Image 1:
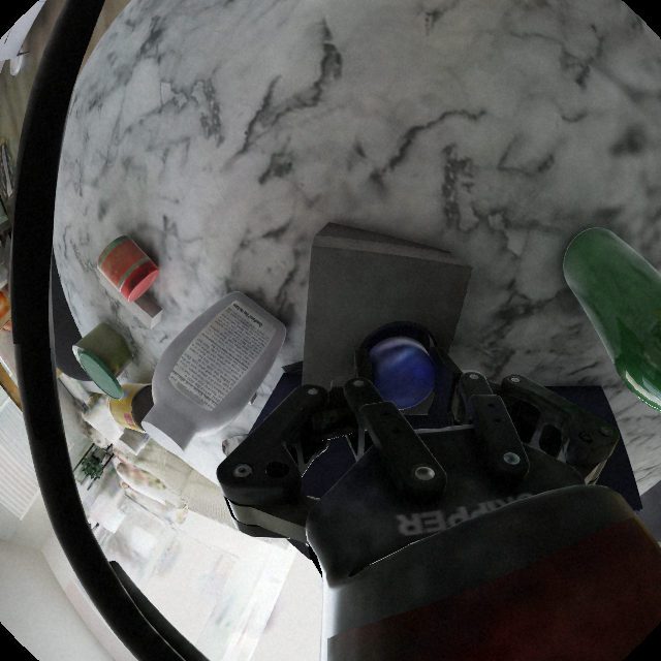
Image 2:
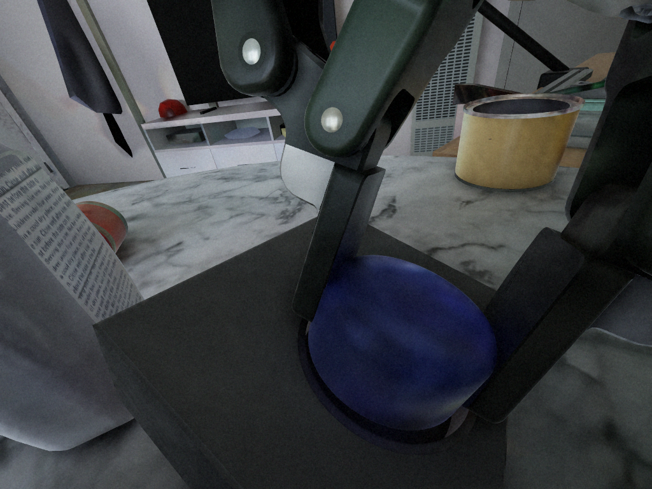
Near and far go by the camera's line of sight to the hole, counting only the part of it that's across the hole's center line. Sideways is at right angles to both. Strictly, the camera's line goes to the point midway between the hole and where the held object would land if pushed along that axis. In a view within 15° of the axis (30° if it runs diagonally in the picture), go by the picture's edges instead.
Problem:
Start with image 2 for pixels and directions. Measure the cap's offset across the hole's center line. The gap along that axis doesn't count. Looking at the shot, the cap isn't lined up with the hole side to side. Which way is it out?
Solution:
Left
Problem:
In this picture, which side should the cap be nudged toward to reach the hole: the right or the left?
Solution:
It should be nudged toward the right.
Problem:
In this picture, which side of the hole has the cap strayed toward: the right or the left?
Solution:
It has strayed toward the left.
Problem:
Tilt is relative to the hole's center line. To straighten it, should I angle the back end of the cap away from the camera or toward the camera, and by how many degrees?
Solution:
Toward the camera, 4.9 degrees
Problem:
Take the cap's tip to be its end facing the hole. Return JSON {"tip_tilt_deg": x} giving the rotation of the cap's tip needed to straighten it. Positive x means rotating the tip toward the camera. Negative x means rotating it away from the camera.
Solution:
{"tip_tilt_deg": -4.9}
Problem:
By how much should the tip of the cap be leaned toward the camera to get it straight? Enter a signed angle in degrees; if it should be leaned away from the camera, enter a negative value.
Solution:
-4.9°
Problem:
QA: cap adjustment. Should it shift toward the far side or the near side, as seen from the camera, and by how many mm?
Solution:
Far side, 3.8 mm
